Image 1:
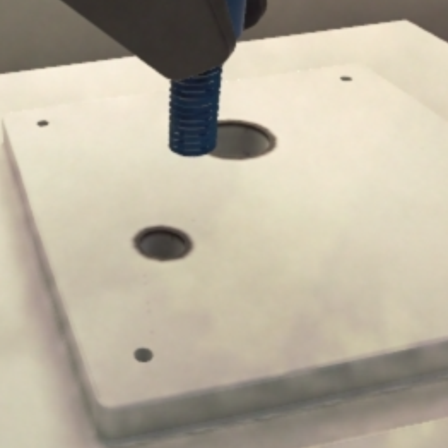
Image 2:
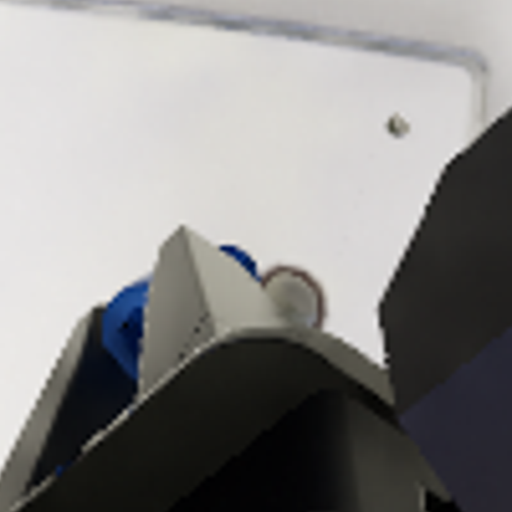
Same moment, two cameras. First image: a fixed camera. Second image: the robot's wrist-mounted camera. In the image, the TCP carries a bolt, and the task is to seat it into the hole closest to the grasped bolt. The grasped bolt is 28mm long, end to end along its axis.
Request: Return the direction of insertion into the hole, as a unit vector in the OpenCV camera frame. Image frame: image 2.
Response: [0.41, -0.24, 0.88]

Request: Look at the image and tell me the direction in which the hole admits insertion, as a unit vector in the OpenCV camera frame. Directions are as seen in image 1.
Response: [0.05, 0.83, 0.56]

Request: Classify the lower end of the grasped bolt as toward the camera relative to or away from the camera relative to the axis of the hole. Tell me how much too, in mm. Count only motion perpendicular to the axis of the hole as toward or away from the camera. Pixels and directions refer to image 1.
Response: toward, 13 mm

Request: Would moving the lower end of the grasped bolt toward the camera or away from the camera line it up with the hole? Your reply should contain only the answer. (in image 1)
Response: away

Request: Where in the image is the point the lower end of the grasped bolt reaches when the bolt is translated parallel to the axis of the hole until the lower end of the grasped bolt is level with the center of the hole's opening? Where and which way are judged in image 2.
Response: (299, 216)

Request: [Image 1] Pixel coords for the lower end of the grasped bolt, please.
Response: (192, 146)

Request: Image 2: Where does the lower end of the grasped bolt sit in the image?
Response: (231, 272)

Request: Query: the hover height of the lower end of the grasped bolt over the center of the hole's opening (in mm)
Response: 30 mm

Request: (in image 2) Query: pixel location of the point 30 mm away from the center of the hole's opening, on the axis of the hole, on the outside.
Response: (221, 369)

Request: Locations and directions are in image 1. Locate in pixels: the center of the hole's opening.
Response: (162, 243)

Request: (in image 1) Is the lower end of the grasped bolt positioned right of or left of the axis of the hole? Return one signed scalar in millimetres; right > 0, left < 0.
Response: 5

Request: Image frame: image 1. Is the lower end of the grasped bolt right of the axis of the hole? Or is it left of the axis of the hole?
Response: right

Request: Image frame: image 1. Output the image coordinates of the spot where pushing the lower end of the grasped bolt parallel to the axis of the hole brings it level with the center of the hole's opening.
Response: (184, 284)

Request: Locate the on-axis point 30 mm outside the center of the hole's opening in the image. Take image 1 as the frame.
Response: (166, 111)

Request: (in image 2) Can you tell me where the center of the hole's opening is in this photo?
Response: (289, 304)

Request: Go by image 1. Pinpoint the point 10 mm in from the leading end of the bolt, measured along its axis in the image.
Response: (196, 92)

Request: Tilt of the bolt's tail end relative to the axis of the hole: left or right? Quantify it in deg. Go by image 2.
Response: left, 1 deg
